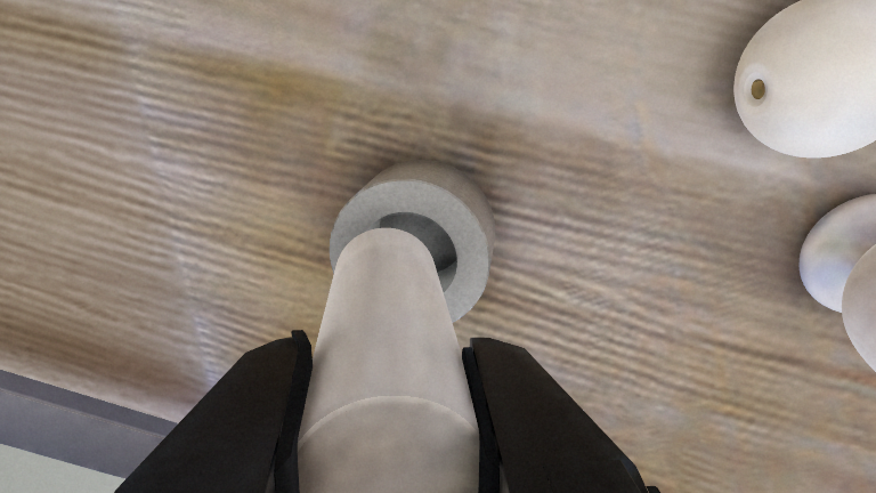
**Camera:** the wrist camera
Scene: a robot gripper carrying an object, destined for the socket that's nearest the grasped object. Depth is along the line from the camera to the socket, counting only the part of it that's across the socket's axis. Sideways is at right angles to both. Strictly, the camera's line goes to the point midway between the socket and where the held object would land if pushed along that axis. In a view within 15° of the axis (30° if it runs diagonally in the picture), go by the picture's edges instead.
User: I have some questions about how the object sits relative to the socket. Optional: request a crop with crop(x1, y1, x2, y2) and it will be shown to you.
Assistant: crop(70, 53, 510, 493)
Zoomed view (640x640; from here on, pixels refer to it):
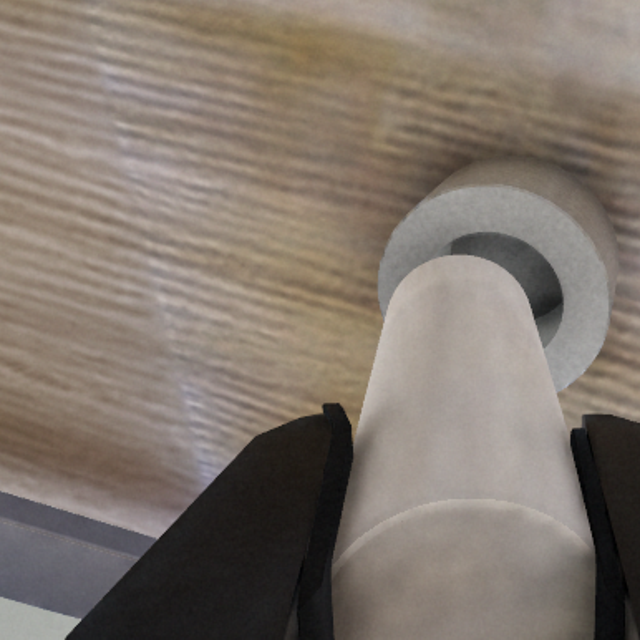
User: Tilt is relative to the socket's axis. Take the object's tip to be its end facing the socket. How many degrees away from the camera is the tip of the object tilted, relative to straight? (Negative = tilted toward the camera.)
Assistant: 11.1°
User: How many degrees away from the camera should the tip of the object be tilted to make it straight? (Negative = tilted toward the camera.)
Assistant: -11.1°
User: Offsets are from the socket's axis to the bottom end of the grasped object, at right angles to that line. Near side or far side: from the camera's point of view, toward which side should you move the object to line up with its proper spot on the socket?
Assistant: Near side
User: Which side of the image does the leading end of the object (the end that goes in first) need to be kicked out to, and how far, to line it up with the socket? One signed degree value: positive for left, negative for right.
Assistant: -10.2°
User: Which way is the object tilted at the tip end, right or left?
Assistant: Left
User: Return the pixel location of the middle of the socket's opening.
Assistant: x=491, y=300
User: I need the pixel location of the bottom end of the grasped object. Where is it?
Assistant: x=459, y=325
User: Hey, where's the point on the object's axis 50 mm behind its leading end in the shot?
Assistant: x=461, y=438
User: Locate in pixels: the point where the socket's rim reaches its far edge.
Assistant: x=459, y=355
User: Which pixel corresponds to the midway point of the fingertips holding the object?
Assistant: x=461, y=495
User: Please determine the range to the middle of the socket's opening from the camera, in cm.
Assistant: 17.6 cm
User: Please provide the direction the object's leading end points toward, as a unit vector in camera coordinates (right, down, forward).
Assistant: [-0.09, -0.28, 0.96]
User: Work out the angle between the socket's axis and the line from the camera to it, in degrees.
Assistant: 25.2°
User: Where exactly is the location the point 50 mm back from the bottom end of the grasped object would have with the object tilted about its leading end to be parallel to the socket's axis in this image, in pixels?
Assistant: x=378, y=461
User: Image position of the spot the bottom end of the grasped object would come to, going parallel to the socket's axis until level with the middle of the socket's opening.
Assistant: x=474, y=301
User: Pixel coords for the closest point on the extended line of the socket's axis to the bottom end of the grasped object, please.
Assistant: x=478, y=325
